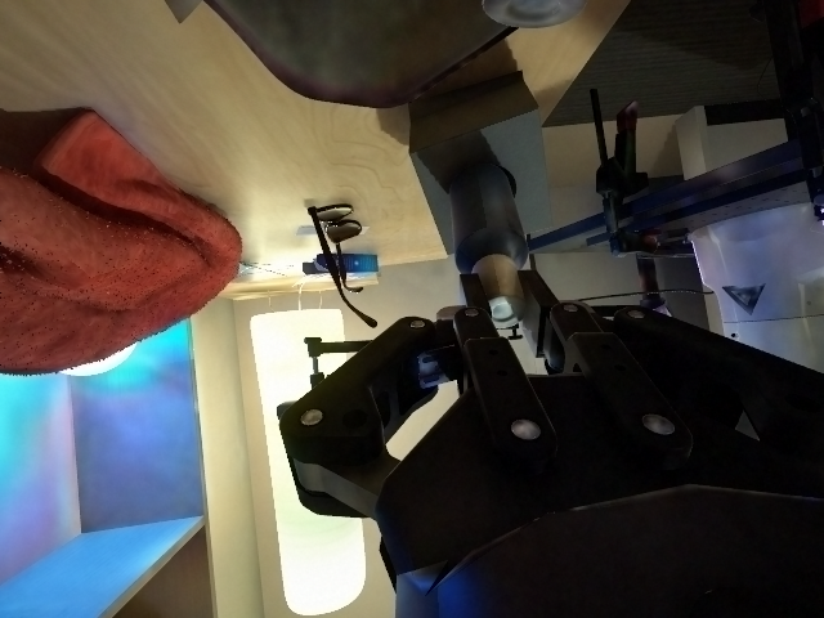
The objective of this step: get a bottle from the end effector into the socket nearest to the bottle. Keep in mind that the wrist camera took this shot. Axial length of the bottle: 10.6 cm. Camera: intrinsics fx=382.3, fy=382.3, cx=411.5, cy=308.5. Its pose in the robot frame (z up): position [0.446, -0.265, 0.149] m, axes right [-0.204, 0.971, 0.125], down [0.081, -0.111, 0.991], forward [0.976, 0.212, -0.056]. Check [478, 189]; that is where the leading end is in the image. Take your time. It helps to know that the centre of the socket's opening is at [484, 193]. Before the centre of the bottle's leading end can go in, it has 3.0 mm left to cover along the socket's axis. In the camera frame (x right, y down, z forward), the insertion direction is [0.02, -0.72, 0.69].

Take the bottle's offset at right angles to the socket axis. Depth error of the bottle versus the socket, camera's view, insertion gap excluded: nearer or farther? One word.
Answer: nearer

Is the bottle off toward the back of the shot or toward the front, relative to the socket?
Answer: Toward the front

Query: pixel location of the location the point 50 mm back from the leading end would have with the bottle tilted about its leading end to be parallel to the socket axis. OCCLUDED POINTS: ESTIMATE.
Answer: [488, 238]

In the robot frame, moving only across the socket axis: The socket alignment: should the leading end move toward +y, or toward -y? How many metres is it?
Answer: +y, 0.0048 m

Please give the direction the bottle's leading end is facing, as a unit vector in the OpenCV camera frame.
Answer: [0.01, -0.71, 0.70]

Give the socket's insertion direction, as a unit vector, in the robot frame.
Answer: [0.61, 0.25, -0.75]

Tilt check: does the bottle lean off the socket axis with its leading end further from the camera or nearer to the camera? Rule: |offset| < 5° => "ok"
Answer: ok

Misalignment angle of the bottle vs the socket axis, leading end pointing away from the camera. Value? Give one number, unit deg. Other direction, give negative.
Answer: 1.1

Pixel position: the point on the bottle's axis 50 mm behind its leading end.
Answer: [489, 236]

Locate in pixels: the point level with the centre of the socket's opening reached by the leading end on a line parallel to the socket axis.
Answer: [478, 186]

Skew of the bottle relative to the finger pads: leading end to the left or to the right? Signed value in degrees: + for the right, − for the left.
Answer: 0.4

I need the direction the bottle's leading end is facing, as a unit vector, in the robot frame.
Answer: [0.63, 0.24, -0.74]
